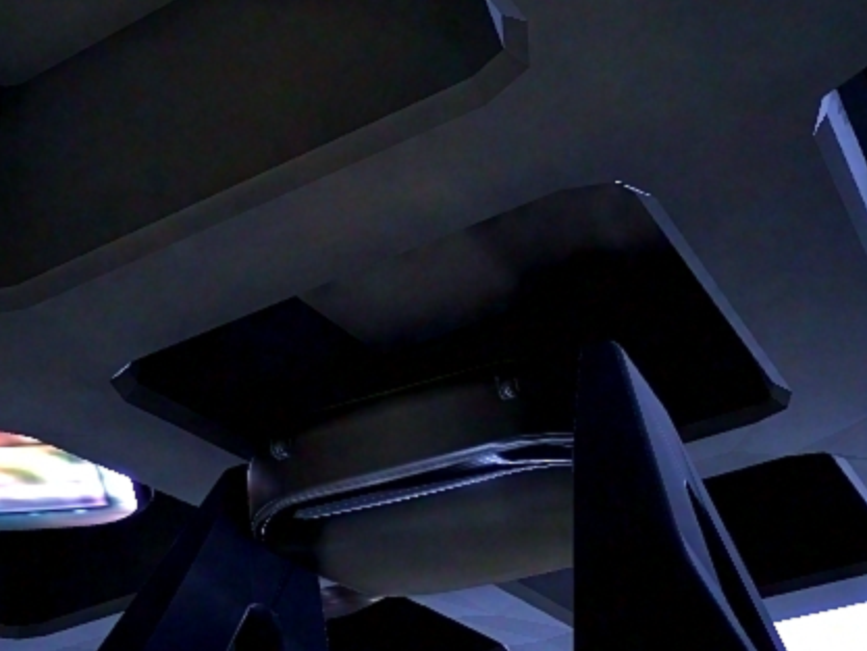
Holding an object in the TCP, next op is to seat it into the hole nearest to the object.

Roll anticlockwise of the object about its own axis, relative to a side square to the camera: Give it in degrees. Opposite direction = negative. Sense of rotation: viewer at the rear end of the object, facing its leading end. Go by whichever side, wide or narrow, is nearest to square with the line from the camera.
+14
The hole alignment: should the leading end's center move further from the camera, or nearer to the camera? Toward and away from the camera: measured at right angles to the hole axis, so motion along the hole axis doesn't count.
nearer
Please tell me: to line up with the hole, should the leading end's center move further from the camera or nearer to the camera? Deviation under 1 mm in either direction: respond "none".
nearer
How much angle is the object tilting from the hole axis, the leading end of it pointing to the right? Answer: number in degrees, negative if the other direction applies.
-2
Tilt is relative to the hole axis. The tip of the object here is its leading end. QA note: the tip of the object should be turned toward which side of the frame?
Right
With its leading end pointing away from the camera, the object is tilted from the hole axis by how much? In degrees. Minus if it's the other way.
-4
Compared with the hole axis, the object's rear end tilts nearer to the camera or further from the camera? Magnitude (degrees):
further, 4°
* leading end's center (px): (457, 437)
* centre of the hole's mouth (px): (477, 396)
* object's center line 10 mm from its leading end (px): (472, 522)
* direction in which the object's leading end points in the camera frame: [-0.12, -0.82, 0.56]
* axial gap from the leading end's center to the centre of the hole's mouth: 3.2 mm
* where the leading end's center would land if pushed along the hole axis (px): (453, 412)
